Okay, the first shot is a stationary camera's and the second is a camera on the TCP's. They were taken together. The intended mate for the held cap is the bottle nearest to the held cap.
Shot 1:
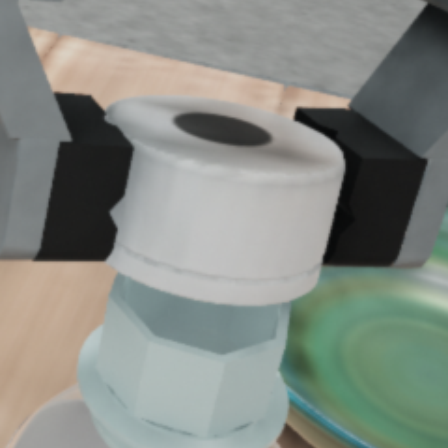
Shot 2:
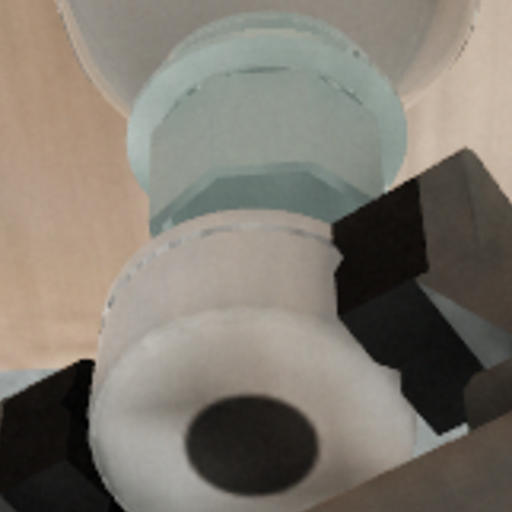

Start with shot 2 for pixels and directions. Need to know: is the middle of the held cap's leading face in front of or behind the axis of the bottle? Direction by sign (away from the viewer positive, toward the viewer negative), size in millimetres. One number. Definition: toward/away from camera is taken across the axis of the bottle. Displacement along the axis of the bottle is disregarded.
3
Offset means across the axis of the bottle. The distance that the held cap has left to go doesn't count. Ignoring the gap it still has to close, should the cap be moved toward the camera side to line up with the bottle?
Yes
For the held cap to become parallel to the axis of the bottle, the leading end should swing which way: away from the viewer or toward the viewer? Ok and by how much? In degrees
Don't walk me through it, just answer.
Toward, 12°
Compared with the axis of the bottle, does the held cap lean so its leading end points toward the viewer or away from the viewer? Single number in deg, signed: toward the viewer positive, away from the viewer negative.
-12
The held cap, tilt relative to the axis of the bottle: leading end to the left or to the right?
Right
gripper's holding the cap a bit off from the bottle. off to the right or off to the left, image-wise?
to the left
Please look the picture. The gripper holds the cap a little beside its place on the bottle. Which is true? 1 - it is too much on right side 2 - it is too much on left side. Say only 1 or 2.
2
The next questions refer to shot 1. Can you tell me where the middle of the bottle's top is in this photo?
[201, 297]
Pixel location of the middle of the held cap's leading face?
[197, 250]
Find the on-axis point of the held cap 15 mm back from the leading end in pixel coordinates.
[218, 146]
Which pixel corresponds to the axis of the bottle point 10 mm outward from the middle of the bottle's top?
[214, 240]
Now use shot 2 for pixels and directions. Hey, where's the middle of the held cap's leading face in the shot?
[255, 335]
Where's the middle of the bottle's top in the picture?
[270, 248]
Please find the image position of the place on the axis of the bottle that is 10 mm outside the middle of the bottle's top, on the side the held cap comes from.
[272, 320]
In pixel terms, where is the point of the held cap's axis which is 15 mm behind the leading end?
[252, 430]
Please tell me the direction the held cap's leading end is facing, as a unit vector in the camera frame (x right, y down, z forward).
[0.04, -0.63, 0.78]
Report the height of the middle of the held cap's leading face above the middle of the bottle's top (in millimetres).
10 mm
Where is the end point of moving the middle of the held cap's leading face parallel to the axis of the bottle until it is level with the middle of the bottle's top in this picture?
[254, 266]
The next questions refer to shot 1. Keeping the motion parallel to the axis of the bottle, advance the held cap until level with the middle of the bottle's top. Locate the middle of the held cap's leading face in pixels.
[184, 305]
